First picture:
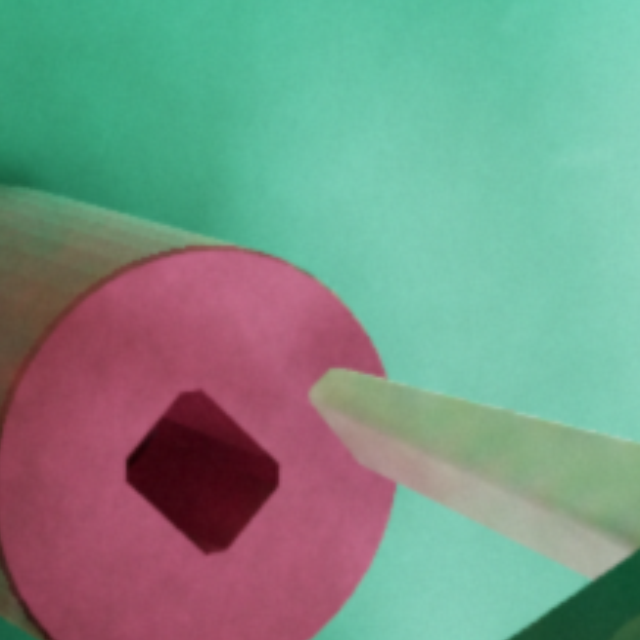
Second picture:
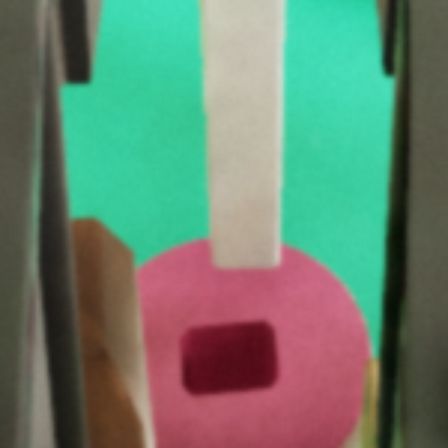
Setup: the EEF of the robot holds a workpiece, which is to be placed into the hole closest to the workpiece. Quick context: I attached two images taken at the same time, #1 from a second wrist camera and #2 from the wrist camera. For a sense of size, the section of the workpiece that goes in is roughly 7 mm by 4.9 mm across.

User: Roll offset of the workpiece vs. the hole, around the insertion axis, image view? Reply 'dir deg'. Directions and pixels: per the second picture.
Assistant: cw 6

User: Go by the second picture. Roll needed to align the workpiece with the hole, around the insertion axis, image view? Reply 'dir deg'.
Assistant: ccw 6

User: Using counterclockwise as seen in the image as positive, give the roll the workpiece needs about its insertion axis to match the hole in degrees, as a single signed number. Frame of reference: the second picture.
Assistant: 6

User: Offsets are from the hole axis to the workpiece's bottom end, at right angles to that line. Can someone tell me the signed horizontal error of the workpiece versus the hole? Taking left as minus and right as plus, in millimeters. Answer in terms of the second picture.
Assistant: +1.9 mm

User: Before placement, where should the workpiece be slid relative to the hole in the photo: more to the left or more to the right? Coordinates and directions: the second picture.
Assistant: It should be slid more to the left.

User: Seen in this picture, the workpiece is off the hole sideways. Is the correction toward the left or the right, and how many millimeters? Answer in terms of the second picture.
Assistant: Toward the left, 1.9 mm

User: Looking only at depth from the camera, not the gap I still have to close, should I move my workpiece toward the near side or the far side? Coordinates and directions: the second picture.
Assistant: Toward the near side.

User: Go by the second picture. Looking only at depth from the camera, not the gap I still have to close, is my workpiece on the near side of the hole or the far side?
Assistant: It's on the far side.
